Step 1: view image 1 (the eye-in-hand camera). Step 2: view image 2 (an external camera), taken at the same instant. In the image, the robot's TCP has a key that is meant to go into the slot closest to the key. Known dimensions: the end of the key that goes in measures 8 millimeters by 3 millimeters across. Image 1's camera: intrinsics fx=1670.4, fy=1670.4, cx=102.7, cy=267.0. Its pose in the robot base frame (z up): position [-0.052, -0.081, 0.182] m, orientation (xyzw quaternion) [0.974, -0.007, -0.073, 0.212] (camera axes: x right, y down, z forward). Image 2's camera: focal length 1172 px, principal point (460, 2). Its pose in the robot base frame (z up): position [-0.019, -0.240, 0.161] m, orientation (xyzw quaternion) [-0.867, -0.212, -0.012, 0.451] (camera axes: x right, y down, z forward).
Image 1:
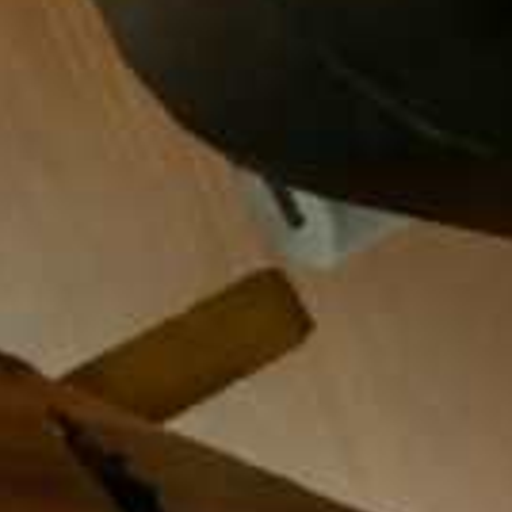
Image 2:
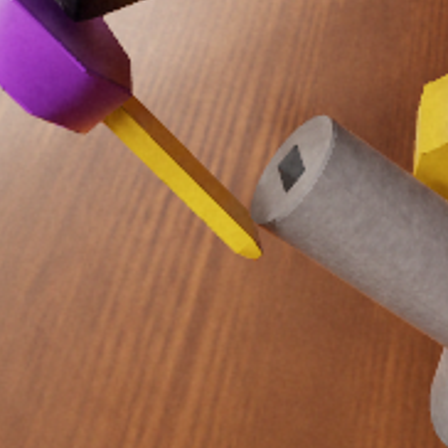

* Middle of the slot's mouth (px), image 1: (274, 182)
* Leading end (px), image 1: (297, 297)
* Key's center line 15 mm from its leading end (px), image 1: (169, 369)
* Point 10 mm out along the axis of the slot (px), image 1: (177, 233)
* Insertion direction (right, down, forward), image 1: [0.86, -0.45, 0.25]
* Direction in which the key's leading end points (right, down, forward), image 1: [0.80, -0.41, 0.44]
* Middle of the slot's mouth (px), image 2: (291, 168)
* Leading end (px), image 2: (257, 245)
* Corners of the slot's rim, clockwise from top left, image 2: (296, 143), (305, 170), (285, 194), (277, 165)
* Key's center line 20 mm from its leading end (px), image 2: (151, 140)
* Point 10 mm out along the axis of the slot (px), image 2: (232, 128)
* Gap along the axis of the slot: 0 mm
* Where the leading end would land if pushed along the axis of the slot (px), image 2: (259, 247)
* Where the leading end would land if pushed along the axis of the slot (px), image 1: (301, 295)
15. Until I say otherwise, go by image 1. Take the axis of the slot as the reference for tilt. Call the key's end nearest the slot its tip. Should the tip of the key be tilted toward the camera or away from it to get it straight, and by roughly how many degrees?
Toward the camera, 12°
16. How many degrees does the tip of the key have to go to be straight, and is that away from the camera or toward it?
12°, toward the camera
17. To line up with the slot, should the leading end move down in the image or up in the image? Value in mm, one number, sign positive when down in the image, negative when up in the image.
-10
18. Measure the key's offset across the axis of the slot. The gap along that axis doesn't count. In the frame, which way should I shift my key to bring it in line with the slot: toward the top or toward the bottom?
top
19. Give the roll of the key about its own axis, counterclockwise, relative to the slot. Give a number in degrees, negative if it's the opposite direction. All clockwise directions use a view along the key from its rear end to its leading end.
1
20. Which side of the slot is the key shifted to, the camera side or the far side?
The far side, 8 mm.
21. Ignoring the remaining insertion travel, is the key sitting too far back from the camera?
Yes.
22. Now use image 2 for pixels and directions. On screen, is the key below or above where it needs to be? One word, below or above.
below
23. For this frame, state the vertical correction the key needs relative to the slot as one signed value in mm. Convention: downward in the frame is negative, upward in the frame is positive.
+11 mm
